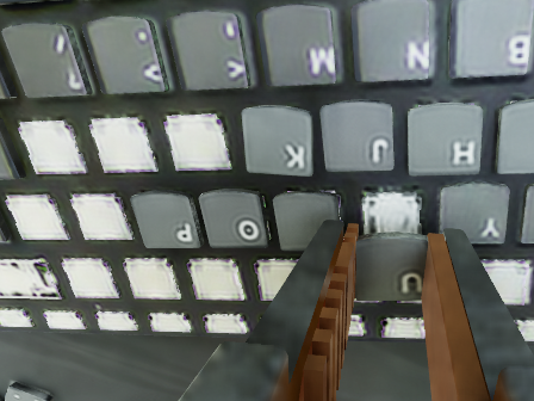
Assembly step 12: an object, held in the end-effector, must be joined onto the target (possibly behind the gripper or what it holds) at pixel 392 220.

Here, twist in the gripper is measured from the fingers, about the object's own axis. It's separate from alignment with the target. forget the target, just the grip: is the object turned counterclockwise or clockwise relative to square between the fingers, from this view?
counterclockwise

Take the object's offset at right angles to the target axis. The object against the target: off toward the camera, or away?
away

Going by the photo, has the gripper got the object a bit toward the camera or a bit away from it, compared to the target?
A bit away from the camera, 2.9 mm.
